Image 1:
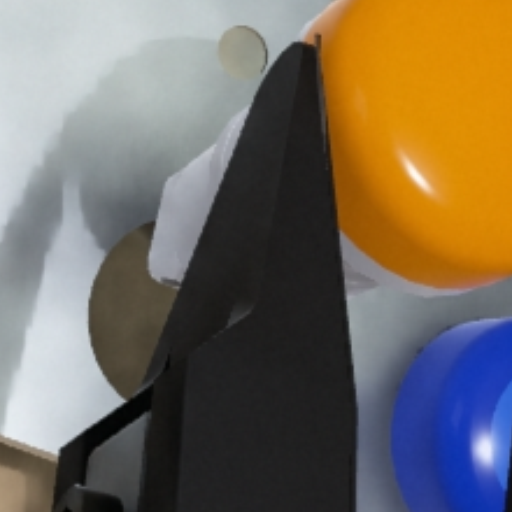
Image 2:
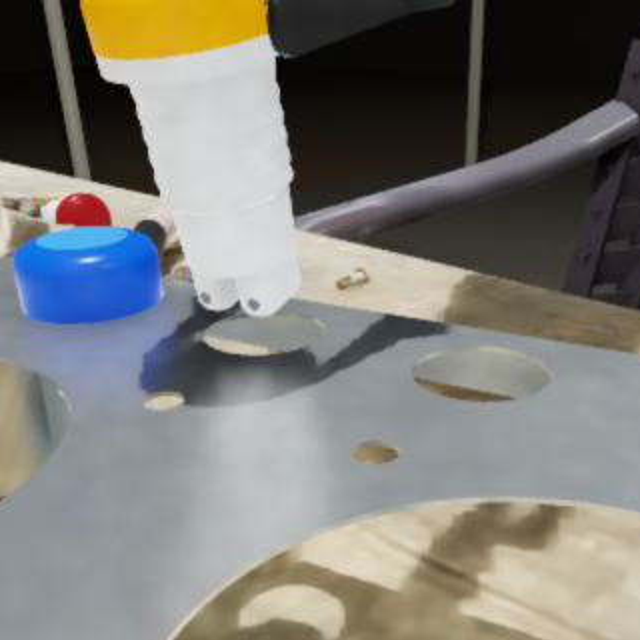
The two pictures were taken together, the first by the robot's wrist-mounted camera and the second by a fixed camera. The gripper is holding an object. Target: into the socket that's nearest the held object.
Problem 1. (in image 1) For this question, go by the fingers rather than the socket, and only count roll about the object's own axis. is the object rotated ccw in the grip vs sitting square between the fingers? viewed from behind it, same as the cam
no
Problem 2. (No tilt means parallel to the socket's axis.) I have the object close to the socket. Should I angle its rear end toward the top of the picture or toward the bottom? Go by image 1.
Bottom
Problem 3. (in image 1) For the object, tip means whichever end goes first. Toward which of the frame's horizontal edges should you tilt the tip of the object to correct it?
Toward the top edge
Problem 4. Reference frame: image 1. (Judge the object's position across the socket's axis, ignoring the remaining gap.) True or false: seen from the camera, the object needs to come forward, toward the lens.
True
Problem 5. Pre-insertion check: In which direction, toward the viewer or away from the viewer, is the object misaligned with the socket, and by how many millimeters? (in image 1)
Away from the viewer, 0.8 mm
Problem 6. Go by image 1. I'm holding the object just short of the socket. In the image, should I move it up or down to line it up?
down
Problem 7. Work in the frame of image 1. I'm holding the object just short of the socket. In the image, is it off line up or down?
up
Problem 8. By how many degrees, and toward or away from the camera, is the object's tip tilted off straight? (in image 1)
5.9 degrees, toward the camera.
